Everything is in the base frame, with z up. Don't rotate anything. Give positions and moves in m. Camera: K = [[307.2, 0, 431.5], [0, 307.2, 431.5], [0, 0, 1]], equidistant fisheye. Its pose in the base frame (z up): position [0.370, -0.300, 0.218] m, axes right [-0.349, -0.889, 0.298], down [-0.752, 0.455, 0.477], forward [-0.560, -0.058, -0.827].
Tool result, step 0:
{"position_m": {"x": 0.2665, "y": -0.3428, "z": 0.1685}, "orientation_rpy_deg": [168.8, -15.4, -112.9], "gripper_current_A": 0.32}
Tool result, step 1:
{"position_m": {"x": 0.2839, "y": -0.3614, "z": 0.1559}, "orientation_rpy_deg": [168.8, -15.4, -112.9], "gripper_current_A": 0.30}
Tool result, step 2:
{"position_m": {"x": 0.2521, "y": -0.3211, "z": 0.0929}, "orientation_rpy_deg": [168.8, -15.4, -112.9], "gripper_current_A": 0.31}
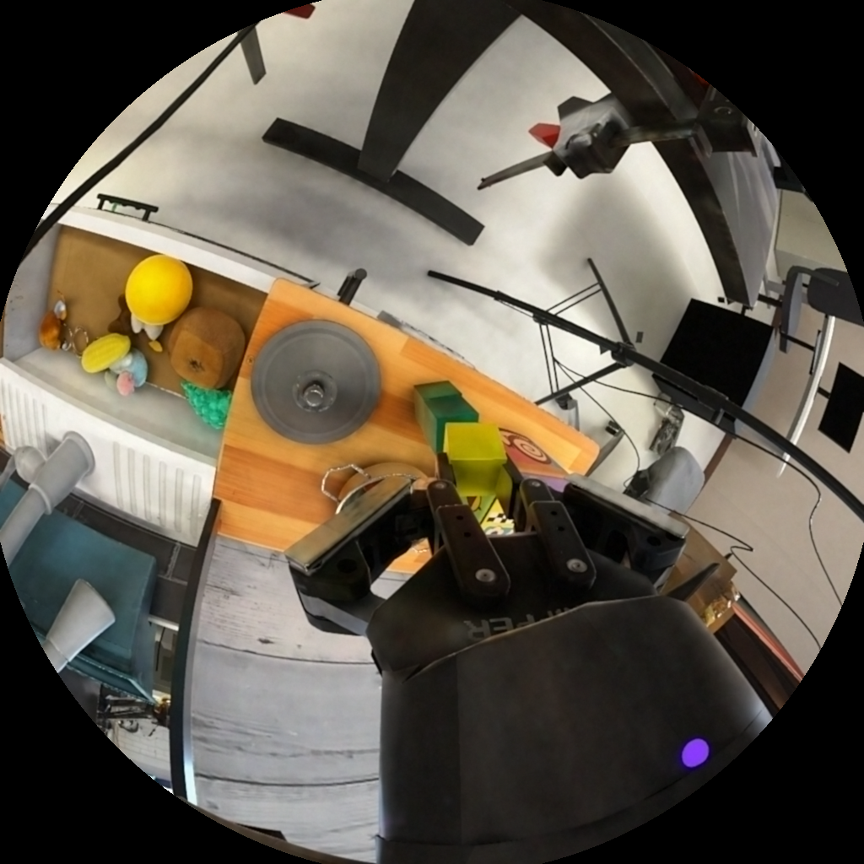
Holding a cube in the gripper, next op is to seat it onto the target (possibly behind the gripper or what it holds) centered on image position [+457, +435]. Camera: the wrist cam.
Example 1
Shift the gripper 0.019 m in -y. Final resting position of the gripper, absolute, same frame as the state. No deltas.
{"x": 0.2521, "y": -0.3401, "z": 0.0929}
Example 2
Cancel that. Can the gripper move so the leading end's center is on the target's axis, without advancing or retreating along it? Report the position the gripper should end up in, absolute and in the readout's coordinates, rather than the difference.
{"x": 0.2450, "y": -0.3197, "z": 0.0929}
